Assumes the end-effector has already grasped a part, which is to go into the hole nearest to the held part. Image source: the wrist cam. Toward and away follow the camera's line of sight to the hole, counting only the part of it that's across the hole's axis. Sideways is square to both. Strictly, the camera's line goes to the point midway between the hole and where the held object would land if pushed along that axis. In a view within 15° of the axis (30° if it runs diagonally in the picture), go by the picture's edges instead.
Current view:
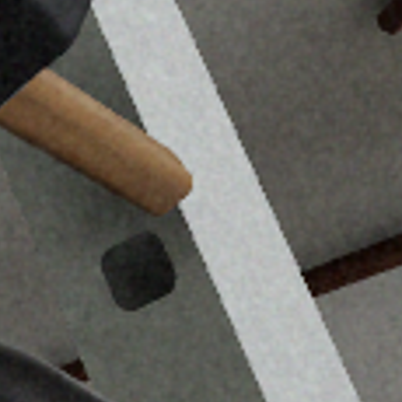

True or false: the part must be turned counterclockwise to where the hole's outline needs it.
False

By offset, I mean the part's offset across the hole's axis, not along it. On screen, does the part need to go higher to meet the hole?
No

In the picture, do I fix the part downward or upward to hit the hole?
Fix it downward in the picture.

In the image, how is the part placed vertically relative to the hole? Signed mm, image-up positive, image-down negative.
+10.0 mm
